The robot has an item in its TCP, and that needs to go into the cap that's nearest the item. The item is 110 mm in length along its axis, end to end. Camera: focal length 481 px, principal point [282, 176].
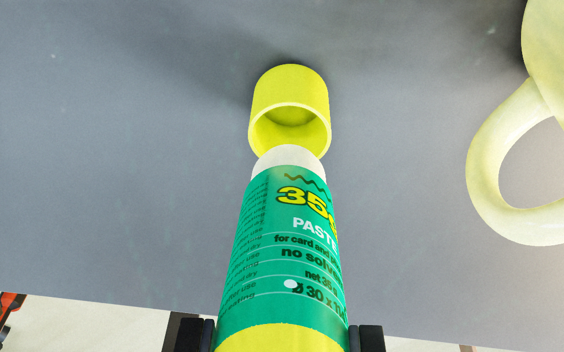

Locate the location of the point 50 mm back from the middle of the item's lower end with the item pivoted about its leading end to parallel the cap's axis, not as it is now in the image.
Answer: [285, 284]
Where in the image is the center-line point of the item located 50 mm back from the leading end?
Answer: [285, 251]
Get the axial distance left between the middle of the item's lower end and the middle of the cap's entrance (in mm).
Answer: 5.7 mm
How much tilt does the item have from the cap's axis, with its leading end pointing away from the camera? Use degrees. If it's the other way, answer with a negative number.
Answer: 15.3
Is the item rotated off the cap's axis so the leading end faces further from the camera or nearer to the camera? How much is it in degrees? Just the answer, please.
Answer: further, 15.3°
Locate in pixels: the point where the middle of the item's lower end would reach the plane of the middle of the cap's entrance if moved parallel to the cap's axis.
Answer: [289, 164]
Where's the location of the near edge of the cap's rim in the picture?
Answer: [290, 105]
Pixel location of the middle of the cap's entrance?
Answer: [289, 137]
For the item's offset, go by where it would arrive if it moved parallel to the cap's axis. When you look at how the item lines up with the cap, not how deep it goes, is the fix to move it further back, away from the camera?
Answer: No
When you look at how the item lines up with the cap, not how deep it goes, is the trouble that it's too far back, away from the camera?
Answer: Yes
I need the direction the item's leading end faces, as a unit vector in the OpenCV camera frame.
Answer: [0.03, -0.44, 0.90]
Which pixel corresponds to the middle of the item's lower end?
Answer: [288, 173]
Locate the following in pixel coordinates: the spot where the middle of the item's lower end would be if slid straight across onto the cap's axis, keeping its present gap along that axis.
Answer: [289, 146]
